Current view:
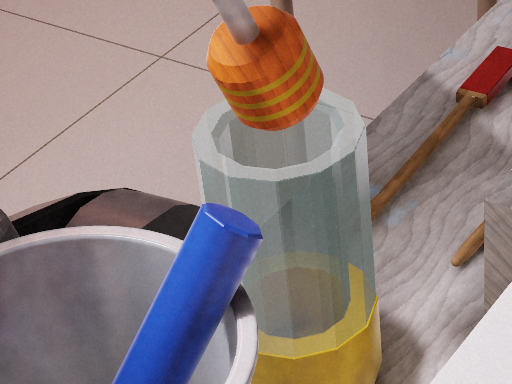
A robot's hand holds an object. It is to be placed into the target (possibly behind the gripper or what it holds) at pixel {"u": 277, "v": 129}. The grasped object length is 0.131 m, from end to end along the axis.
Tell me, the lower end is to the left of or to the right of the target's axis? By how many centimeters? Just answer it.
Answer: 0.2 cm right
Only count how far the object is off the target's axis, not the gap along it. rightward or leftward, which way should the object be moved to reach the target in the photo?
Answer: leftward
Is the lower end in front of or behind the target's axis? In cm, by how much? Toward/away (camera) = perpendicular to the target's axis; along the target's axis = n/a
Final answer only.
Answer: 0.4 cm behind
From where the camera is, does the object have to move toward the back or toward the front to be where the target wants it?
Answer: front
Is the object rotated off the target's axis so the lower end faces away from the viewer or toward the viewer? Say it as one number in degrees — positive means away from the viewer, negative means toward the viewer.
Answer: 12
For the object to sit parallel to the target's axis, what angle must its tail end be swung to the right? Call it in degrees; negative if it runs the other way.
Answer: 17
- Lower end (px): (283, 101)
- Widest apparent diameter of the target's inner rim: 129 px
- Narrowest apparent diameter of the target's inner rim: 71 px
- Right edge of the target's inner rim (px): (342, 122)
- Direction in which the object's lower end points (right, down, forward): [0.37, 0.60, 0.70]
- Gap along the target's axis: 0.6 cm
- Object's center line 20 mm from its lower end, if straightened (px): (276, 36)
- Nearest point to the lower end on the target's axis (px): (275, 110)
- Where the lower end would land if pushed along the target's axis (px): (285, 120)
